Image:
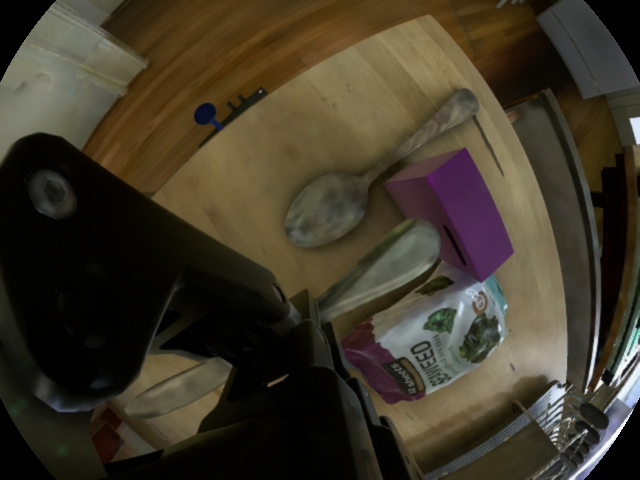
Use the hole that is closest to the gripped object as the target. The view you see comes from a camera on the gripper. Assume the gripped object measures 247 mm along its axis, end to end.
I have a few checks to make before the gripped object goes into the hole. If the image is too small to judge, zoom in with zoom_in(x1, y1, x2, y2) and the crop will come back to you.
zoom_in(290, 110, 520, 340)
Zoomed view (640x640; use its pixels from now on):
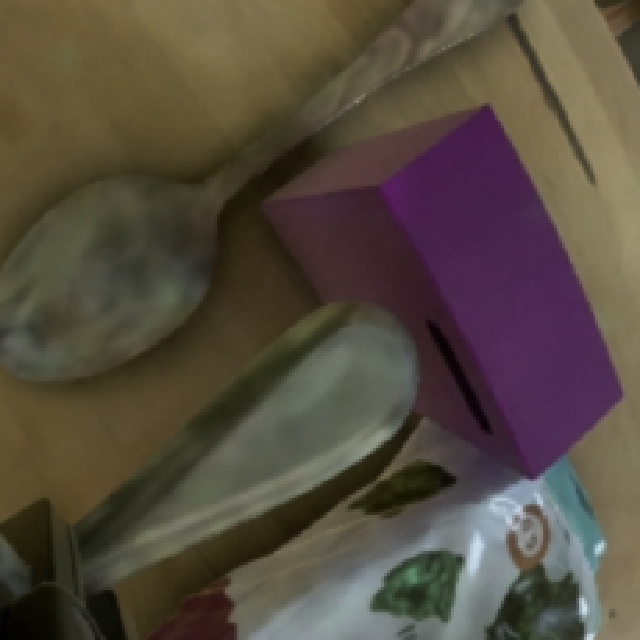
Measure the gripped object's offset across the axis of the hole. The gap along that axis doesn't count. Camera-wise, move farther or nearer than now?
Farther
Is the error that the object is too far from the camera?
No
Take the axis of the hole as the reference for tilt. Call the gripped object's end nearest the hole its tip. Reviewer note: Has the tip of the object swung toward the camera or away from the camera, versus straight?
The tip has swung 5° away from the camera.
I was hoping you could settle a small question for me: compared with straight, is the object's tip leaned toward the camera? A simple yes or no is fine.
No
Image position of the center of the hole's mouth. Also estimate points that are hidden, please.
[460, 378]
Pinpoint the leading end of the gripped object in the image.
[408, 334]
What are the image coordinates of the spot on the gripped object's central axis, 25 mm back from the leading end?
[293, 421]
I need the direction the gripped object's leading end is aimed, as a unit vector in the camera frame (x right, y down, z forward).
[0.82, -0.57, -0.03]
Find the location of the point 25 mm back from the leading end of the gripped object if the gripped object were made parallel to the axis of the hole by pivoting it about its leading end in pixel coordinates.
[293, 423]
